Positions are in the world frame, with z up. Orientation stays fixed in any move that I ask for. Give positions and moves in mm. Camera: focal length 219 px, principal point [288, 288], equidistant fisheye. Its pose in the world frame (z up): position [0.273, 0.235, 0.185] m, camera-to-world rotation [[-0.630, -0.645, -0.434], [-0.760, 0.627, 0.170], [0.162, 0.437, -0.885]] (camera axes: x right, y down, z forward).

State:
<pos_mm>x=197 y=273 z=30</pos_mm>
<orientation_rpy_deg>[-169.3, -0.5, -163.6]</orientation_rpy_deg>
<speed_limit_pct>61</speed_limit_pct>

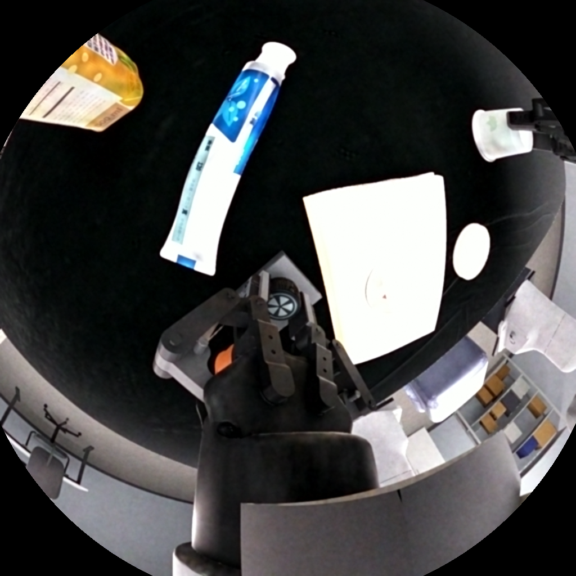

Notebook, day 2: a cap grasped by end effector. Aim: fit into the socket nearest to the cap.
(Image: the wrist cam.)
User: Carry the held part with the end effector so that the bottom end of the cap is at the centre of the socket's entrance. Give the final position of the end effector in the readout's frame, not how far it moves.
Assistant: x=189 y=279 z=15
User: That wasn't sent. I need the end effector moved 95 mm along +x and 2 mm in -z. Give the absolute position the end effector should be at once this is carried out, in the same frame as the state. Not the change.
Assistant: x=292 y=273 z=28
